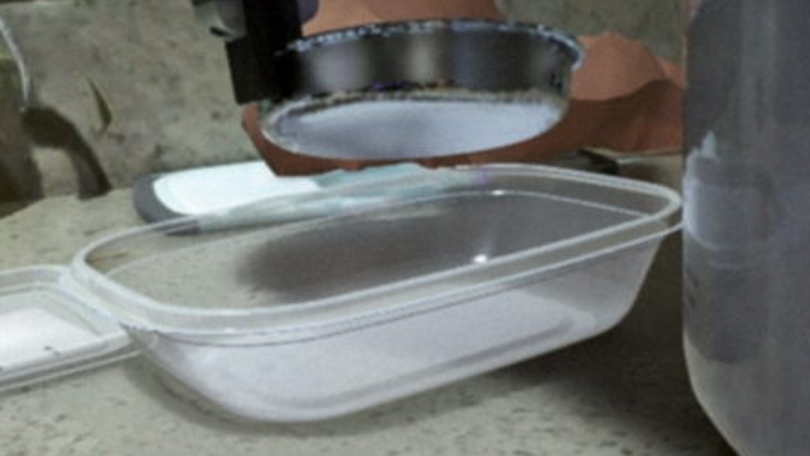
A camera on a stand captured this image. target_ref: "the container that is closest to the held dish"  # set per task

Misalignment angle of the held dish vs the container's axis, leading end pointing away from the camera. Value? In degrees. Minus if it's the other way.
-19
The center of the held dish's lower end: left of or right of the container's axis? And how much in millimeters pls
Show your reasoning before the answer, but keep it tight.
Leading end at [413, 136], container at [384, 224]
Gap along the axis ≈ 32.7 mm
Pushed straight in, it lands at [418, 218]
Its miss has a component of 34.7 px right
Scale that way ≈ 2.56 px/mm
Offset = 34.7 / 2.56 = 13.6 mm
Answer: right, 13.6 mm
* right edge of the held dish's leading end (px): [555, 127]
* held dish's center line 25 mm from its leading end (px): [409, 73]
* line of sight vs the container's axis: 77 degrees
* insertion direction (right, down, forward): [0.08, 0.97, 0.23]
